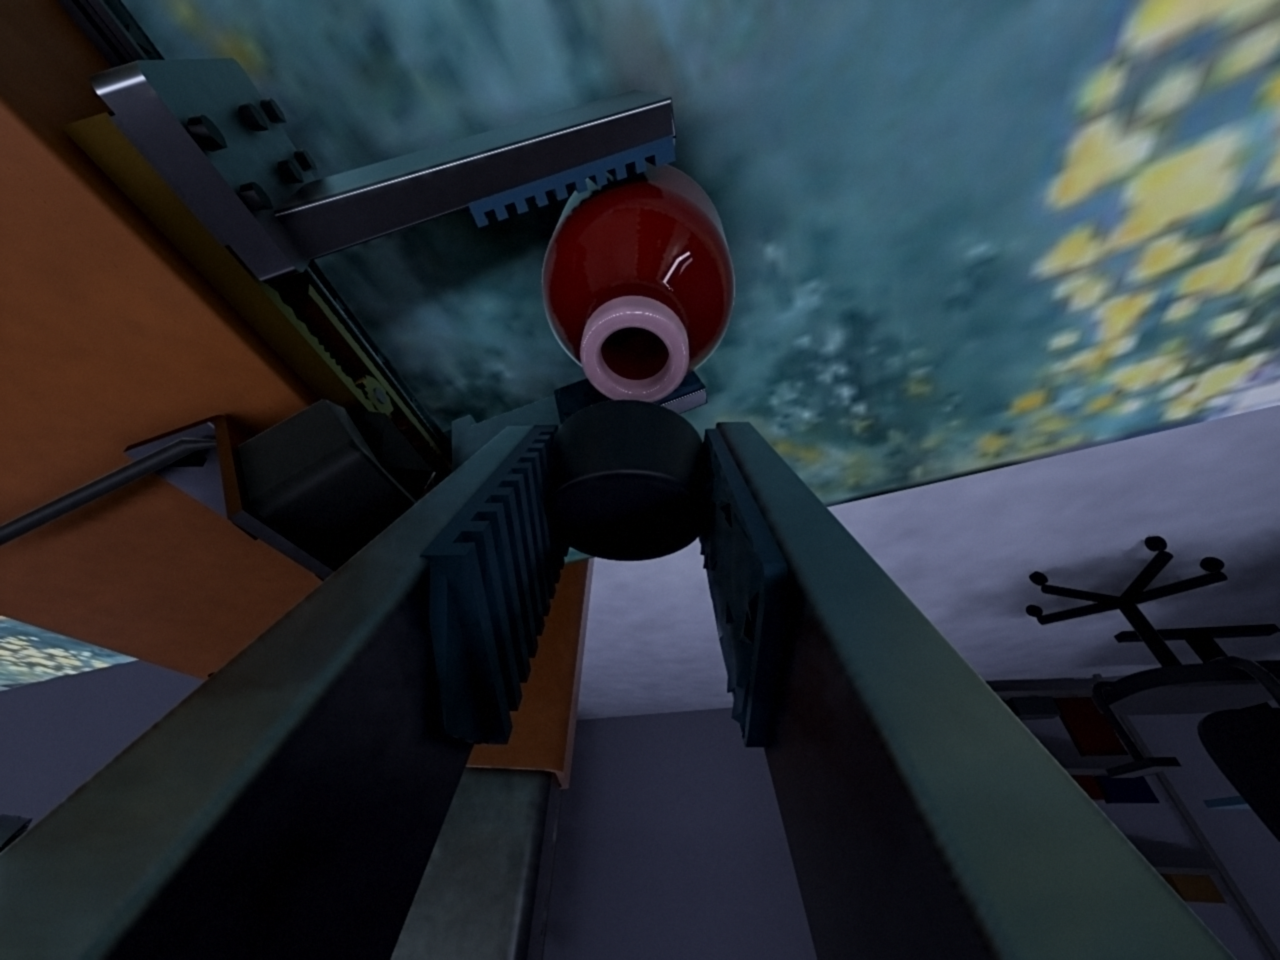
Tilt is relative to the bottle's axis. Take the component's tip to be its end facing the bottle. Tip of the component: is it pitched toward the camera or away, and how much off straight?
Toward, 2°
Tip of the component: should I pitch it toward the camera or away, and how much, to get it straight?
Away, 2°
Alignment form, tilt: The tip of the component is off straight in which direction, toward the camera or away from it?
The tip is off straight by 2° toward the camera.
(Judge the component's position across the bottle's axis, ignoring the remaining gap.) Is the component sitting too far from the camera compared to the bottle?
Yes
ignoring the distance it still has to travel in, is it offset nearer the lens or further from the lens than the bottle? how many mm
further from the lens, 4.1 mm
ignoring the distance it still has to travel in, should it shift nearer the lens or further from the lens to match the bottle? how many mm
nearer the lens, 4.1 mm
